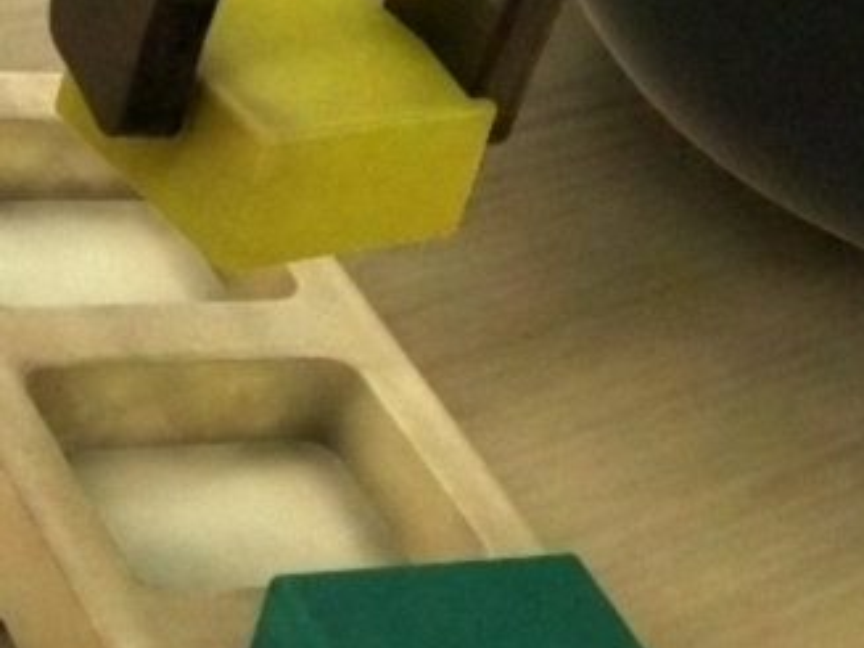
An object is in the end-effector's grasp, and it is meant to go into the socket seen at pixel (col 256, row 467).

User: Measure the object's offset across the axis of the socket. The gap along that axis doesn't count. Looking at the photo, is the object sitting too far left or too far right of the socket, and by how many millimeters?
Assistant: Too far left, 8.5 mm
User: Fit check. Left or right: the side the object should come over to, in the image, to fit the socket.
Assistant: Right
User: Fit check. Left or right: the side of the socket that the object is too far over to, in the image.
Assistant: Left
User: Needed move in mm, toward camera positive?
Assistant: 18.6 mm
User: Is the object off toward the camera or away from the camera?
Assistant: away from the camera
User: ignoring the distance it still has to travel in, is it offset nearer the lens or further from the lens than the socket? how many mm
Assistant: further from the lens, 18.6 mm
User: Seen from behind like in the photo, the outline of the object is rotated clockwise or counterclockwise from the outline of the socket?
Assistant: counterclockwise
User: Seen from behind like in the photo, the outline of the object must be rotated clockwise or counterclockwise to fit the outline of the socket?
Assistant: clockwise
